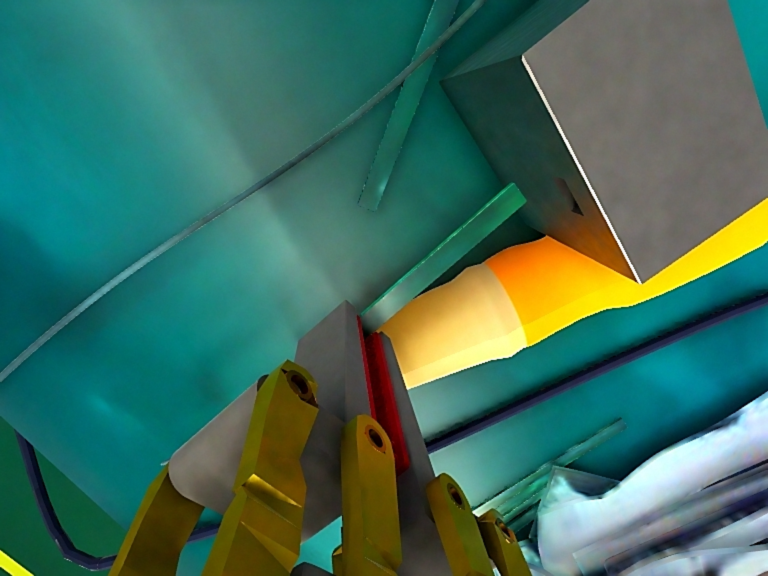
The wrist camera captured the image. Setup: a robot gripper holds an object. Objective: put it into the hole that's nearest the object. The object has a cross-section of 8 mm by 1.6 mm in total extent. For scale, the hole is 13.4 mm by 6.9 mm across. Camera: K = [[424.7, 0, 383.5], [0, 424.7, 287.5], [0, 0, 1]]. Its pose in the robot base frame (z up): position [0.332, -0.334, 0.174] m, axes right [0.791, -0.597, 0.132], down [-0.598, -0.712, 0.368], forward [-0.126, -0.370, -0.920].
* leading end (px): (519, 191)
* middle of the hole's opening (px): (567, 195)
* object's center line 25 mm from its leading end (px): (457, 245)
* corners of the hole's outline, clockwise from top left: (551, 175), (563, 178), (584, 216), (571, 211)
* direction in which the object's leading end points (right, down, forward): [0.74, -0.65, -0.20]
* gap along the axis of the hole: 8 mm
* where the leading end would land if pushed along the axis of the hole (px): (541, 175)

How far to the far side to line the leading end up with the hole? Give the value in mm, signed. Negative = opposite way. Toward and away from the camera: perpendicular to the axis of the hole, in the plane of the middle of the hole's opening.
-7

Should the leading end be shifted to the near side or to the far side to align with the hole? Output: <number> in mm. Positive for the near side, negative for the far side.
7

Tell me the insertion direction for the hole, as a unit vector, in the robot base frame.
[1.00, 0.00, 0.00]

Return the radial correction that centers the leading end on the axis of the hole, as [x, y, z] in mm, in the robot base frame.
[0.0, -5.9, 10.4]

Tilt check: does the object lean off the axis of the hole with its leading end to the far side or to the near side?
near side

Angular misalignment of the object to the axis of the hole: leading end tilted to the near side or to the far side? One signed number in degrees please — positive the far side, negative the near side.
-4.5

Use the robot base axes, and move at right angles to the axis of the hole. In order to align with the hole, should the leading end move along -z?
no

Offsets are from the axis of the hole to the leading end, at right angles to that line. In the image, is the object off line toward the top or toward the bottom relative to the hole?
Toward the top

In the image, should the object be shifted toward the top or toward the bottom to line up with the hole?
Toward the bottom

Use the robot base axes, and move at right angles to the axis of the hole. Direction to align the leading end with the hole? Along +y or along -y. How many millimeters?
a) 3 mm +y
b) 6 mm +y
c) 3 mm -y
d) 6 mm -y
d
